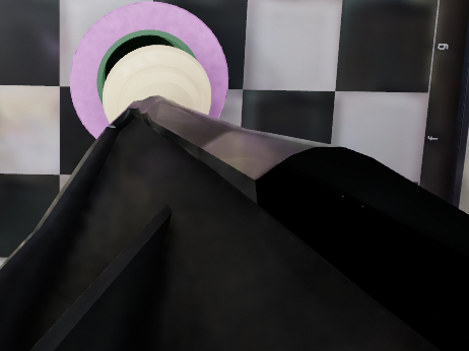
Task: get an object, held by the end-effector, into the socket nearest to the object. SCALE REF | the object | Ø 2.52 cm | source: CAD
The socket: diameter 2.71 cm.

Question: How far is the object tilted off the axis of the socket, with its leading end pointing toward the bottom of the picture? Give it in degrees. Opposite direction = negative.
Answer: -10
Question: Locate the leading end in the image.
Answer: (155, 94)
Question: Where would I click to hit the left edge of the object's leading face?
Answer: (103, 95)
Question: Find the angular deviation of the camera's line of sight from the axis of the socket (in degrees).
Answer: 8°
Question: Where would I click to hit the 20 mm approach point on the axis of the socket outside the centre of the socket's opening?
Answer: (154, 93)
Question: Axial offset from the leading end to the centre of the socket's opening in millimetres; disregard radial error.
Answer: Hard to tell from nearly end-on: roughly 18 to 31 mm. A look from the side would settle it.
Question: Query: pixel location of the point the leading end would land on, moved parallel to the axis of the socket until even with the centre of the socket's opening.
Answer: (149, 83)
